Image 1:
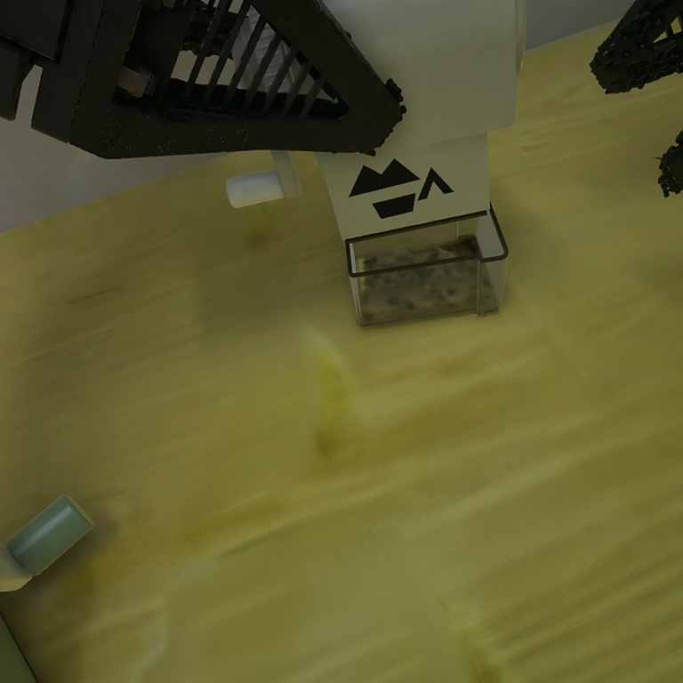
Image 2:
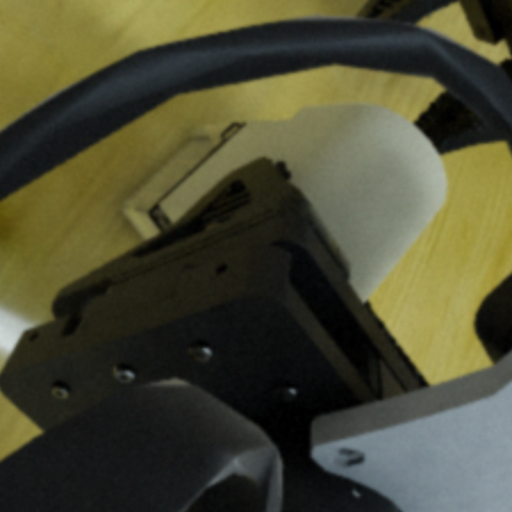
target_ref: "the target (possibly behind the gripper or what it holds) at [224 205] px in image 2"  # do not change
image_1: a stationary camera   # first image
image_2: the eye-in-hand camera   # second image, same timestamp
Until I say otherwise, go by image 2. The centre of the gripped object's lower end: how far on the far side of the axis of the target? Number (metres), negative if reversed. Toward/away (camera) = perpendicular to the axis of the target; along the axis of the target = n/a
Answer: -0.0045
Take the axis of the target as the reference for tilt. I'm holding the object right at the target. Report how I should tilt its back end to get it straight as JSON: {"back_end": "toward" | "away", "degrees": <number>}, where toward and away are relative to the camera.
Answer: {"back_end": "away", "degrees": 2}
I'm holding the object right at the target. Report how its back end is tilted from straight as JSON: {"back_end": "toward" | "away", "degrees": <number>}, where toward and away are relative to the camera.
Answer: {"back_end": "toward", "degrees": 2}
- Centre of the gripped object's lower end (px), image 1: (406,188)
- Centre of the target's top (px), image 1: (419,226)
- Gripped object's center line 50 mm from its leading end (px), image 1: (383,45)
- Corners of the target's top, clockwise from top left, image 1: (340,202), (482,177), (512,255), (348,282)
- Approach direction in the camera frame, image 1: [0.17, 0.64, 0.75]
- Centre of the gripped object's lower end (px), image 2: (237,208)
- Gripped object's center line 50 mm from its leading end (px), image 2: (320,223)
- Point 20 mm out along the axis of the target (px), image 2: (252,209)
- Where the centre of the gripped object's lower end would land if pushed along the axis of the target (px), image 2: (215,205)
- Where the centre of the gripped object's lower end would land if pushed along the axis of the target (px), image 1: (409,223)
